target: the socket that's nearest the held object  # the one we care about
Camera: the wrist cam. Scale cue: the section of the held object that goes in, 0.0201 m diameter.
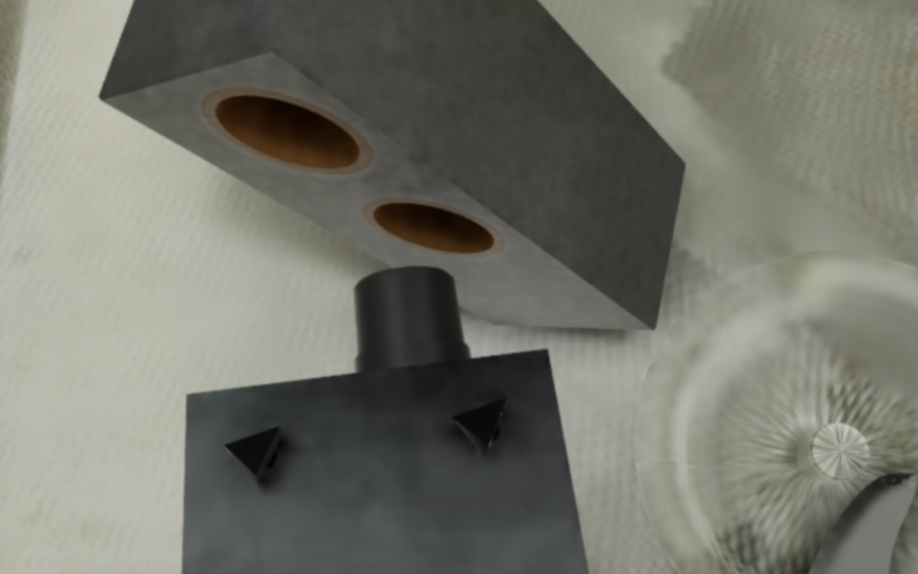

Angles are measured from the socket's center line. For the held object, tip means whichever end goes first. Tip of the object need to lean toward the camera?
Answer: Yes
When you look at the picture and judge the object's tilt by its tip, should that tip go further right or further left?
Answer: The tip should go further right.
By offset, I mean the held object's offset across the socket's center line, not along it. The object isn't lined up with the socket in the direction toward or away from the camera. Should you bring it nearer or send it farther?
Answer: Farther
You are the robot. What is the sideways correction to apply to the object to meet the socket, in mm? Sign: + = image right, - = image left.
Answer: +2.9 mm
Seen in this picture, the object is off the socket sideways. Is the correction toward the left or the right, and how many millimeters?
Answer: Toward the right, 2.9 mm
